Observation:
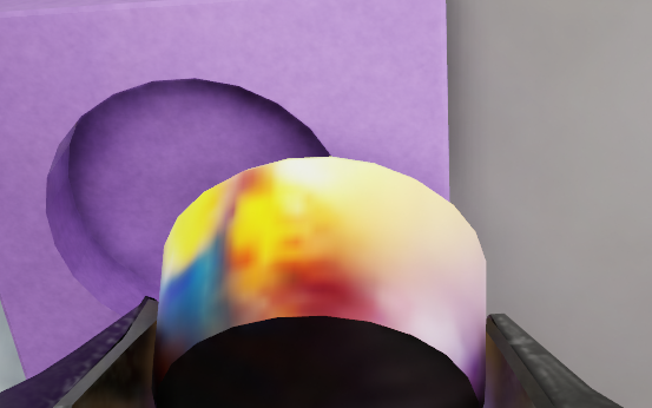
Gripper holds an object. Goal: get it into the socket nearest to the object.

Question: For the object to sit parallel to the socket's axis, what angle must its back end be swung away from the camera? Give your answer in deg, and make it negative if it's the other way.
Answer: -13
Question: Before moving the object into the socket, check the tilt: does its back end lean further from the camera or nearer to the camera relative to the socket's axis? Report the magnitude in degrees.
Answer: further, 13°
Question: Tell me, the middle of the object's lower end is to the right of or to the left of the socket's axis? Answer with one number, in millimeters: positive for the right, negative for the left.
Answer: 24
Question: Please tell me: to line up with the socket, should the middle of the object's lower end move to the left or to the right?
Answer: left
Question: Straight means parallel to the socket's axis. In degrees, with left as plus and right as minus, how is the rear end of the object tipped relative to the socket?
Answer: -2°
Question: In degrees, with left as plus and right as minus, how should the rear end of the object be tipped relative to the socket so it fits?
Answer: +2°
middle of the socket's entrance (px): [199, 220]
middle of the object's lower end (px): [325, 269]
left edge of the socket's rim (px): [44, 194]
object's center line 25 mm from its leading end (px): [319, 390]
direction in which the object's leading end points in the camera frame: [0.01, -0.66, 0.75]
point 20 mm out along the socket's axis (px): [180, 280]
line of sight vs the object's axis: 48°
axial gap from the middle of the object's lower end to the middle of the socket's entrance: 16 mm
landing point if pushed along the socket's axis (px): [327, 222]
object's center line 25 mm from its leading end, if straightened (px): [320, 364]
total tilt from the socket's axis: 13°
